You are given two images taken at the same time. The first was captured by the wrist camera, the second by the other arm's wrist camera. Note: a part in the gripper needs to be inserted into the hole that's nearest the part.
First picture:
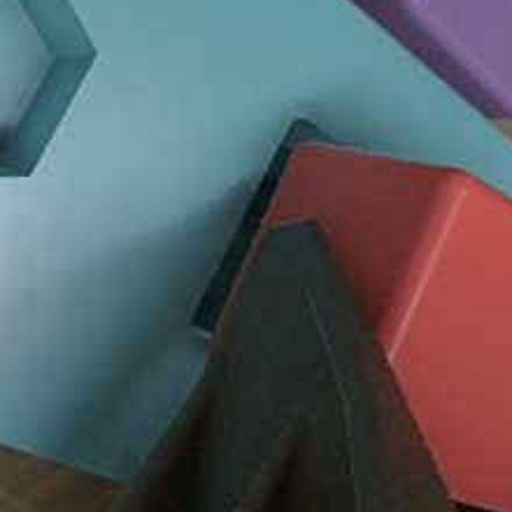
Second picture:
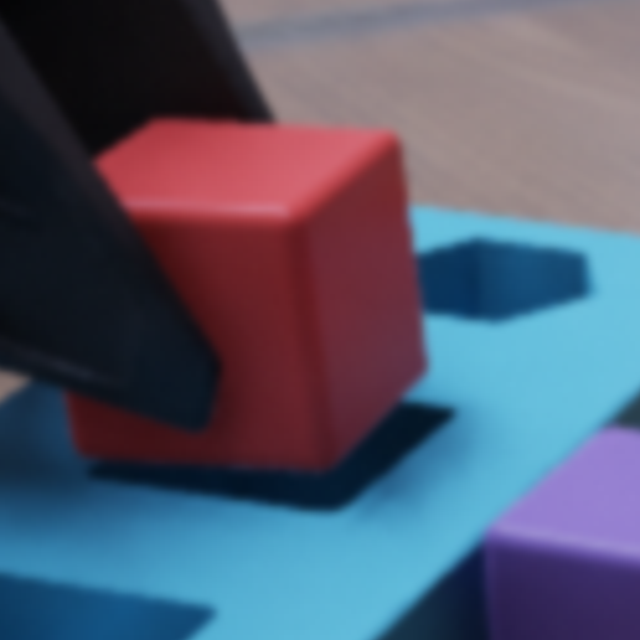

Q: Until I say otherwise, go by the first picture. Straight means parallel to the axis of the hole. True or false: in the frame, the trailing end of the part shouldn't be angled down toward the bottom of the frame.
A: True
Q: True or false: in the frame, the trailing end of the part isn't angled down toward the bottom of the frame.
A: False
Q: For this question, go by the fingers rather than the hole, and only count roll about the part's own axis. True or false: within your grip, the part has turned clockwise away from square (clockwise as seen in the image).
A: False
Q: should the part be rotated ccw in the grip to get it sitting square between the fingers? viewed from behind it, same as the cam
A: no
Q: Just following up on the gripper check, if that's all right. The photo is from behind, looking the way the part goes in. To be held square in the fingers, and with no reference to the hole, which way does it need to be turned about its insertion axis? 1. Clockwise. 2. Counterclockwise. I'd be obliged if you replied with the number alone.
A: 1
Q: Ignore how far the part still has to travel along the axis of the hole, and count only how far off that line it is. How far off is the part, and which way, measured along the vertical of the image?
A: 2.5 mm toward the bottom
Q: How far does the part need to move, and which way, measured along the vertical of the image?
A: 2.5 mm toward the top
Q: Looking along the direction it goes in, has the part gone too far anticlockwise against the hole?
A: Yes
